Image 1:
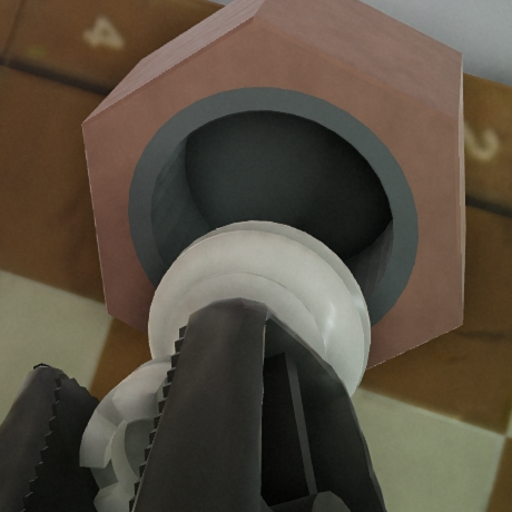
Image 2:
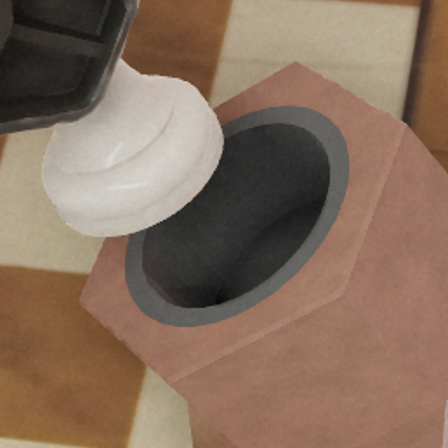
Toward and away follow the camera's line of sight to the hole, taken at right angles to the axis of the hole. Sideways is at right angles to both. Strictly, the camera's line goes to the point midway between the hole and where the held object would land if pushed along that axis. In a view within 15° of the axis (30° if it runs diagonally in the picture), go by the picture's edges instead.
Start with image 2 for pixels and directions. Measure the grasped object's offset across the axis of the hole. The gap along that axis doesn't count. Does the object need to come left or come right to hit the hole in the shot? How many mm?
Right, 3.7 mm
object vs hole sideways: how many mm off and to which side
3.7 mm, left
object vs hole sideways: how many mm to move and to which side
3.7 mm, right
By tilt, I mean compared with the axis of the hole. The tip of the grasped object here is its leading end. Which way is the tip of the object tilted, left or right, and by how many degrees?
Left, 11 degrees
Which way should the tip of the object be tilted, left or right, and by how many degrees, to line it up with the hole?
Right, 11 degrees
